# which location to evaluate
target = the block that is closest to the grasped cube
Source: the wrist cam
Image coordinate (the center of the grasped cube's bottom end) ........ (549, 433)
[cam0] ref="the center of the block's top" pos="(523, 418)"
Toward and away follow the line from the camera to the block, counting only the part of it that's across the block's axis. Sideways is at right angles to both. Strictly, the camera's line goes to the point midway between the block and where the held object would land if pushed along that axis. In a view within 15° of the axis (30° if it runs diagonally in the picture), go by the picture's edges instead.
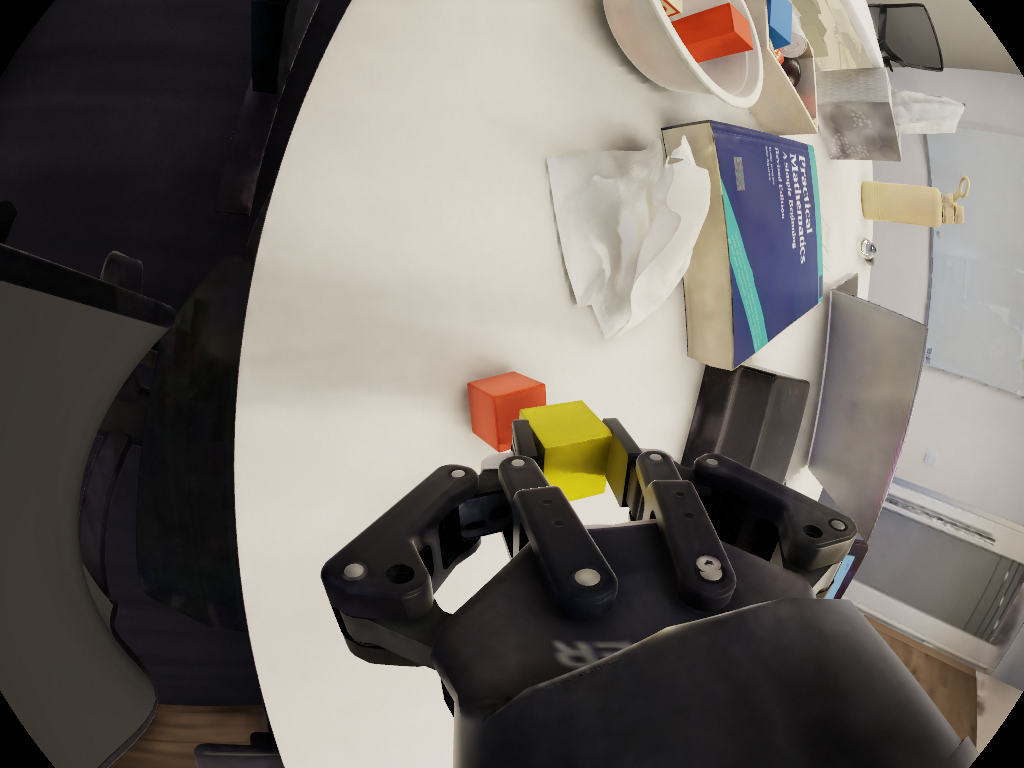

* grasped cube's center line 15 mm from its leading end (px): (562, 452)
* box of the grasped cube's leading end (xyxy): [518, 399, 582, 465]
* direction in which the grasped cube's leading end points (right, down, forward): [-0.29, -0.43, 0.86]
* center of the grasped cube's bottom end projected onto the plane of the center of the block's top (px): (523, 418)

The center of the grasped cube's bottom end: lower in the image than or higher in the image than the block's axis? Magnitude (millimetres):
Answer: 0 mm

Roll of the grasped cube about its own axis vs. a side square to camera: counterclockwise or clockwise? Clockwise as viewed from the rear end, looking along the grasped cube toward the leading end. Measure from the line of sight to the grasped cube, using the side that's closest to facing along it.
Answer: clockwise

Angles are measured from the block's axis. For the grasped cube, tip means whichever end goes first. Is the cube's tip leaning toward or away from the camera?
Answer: It's leaning away from the camera.

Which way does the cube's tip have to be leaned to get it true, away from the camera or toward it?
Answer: Toward

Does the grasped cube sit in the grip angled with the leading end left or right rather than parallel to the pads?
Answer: left
